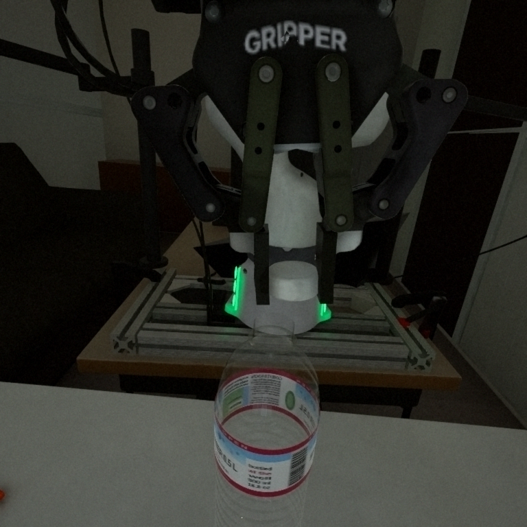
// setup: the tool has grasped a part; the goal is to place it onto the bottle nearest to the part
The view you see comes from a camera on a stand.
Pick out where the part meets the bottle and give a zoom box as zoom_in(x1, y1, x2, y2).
zoom_in(200, 250, 320, 370)
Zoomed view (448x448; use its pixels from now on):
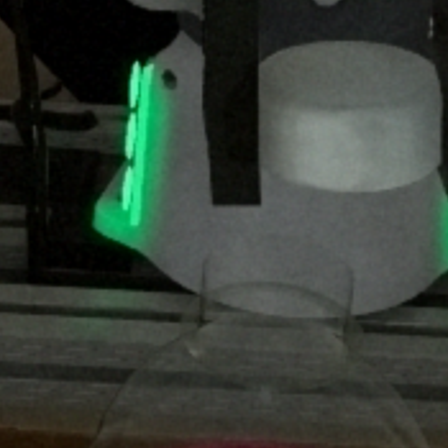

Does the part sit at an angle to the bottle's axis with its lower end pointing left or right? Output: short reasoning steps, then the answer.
Lower end at x=346, y=147
10 mm back along its center line: x=347, y=83
If it were straight, that would be at x=353, y=82
The difference has a component of 6.6 px left
At about 7.12 px/mm, that's 6.6 / 7.12 = 0.9 mm
Its back end leans asin(0.9 / 10) = 5° that way, so its lower end points right
Answer: Right

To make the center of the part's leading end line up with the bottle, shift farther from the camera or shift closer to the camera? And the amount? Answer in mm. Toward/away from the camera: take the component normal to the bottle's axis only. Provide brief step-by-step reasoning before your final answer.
Lower end at x=346, y=147, bottle at x=278, y=271
Gap along the axis ≈ 19.4 mm
Pushed straight on, it lands at x=331, y=264
Its miss has a component of 13.9 px farther from the camera
Scale that way ≈ 3.45 px/mm
Offset = 13.9 / 3.45 = 4.0 mm
Answer: Closer, 4.0 mm
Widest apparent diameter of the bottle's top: 152 px
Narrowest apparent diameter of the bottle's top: 78 px
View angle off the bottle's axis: 59 degrees
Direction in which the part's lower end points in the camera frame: [0.02, 0.93, 0.37]
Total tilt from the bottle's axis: 6 degrees
